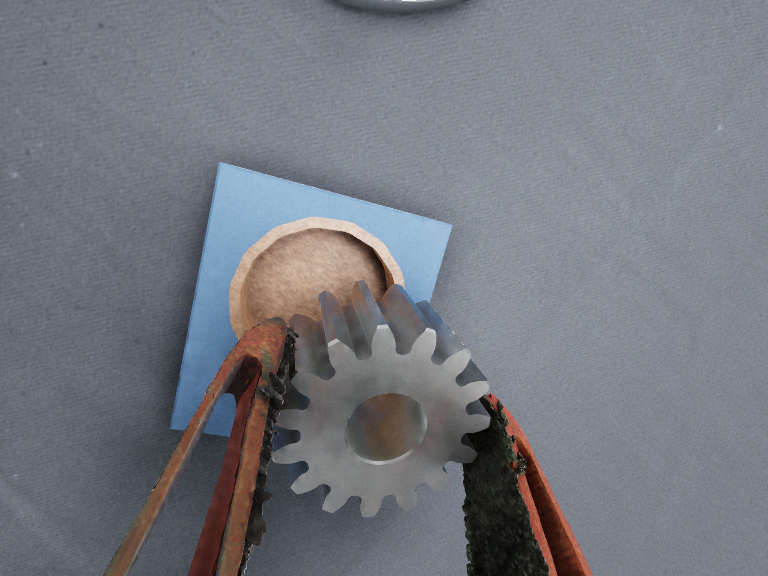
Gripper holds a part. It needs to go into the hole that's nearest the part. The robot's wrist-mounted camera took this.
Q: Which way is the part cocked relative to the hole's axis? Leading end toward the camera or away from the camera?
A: toward

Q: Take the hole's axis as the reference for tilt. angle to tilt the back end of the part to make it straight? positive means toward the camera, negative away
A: +6°

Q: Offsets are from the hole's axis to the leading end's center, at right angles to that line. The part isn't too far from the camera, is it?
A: Yes, it is.

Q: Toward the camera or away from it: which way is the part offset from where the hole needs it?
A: Away

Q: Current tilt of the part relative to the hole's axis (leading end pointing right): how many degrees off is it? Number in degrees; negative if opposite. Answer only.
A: -1
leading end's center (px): [364, 363]
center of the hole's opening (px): [320, 306]
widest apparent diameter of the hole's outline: 157 px
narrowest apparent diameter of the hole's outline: 149 px
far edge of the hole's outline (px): [337, 375]
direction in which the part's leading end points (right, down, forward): [-0.20, -0.33, 0.92]
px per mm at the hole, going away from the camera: 3.5
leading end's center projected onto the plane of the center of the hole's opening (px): [355, 335]
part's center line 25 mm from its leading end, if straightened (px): [381, 417]
